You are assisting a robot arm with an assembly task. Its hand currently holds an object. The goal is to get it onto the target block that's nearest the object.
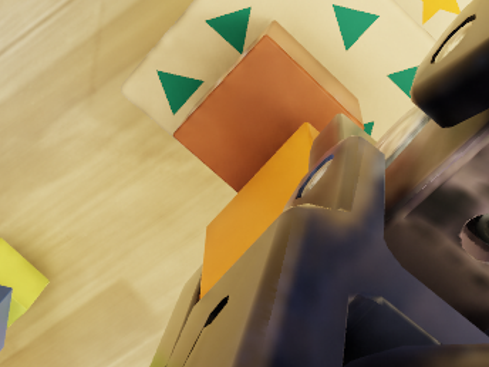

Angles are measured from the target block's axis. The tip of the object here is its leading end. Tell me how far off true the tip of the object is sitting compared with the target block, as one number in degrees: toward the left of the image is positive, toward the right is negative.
6°
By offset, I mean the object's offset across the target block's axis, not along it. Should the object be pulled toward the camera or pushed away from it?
pulled
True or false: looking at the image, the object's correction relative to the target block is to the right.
False
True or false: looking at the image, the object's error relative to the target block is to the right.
True
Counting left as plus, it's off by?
-9.3 mm
